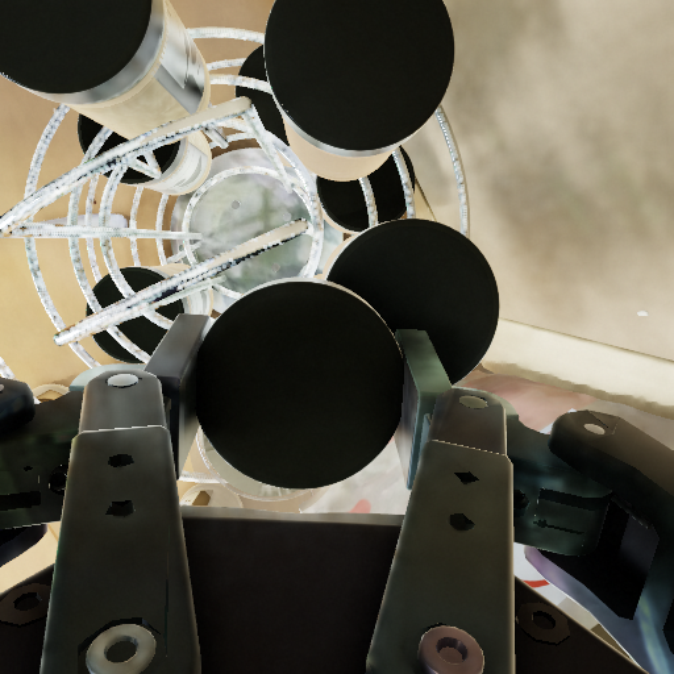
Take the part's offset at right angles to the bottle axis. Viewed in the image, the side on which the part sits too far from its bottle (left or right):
Right
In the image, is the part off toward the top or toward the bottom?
Top
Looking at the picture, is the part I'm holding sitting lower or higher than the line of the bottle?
higher
